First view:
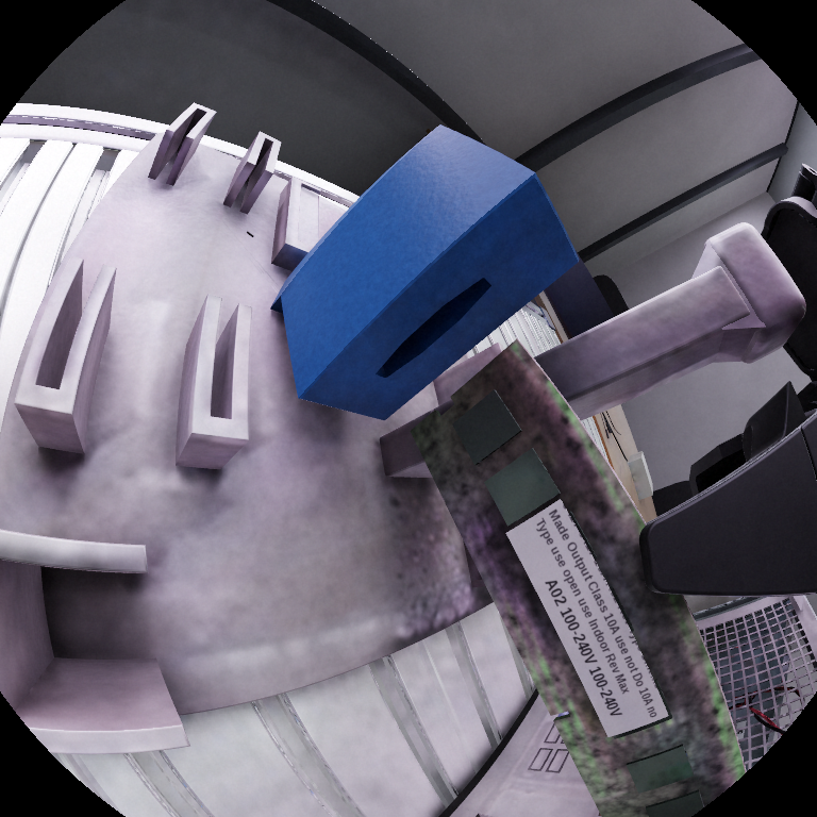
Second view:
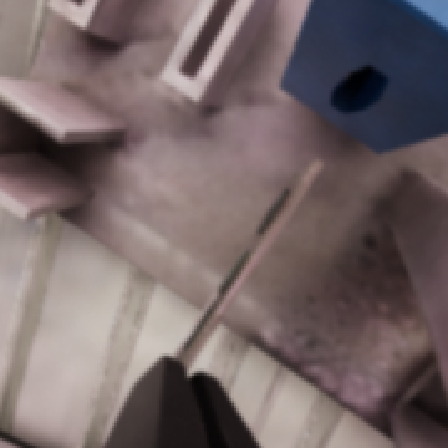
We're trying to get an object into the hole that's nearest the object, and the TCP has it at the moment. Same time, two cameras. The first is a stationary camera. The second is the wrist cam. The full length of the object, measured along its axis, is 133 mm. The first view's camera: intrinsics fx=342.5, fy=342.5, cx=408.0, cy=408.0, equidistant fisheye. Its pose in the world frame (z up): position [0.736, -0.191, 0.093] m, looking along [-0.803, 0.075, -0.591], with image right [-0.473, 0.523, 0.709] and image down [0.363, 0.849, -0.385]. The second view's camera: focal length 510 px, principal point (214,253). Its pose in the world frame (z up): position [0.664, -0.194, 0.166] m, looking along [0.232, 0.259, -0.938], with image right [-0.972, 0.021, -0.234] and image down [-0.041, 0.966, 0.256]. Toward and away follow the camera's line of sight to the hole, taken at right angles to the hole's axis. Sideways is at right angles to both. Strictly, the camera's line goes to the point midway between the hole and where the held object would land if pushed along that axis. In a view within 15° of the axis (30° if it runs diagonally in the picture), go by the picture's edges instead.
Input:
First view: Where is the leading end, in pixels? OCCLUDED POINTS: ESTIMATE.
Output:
(462,387)
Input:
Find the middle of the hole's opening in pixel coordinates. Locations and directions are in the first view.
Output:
(431,331)
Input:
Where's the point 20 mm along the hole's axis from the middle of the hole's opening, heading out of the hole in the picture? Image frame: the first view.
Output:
(467,396)
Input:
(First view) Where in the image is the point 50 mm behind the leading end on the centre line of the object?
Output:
(586,605)
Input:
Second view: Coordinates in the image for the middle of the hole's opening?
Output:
(354,94)
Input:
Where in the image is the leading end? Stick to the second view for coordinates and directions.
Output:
(305,170)
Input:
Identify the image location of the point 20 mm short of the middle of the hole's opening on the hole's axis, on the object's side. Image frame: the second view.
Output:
(297,179)
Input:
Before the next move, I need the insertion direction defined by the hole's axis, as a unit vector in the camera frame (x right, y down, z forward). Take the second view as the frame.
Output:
[0.55, -0.83, -0.12]
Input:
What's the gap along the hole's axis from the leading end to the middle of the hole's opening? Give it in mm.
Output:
17.5 mm
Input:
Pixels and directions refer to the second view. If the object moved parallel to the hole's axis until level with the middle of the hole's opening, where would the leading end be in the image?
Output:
(356,95)
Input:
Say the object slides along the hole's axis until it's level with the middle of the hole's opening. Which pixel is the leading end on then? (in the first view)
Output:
(431,332)
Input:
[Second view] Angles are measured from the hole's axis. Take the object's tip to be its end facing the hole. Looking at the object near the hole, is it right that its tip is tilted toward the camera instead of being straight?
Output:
No
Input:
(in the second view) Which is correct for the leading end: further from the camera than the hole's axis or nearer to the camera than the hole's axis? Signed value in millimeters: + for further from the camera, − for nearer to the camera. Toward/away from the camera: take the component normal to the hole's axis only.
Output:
+0.2
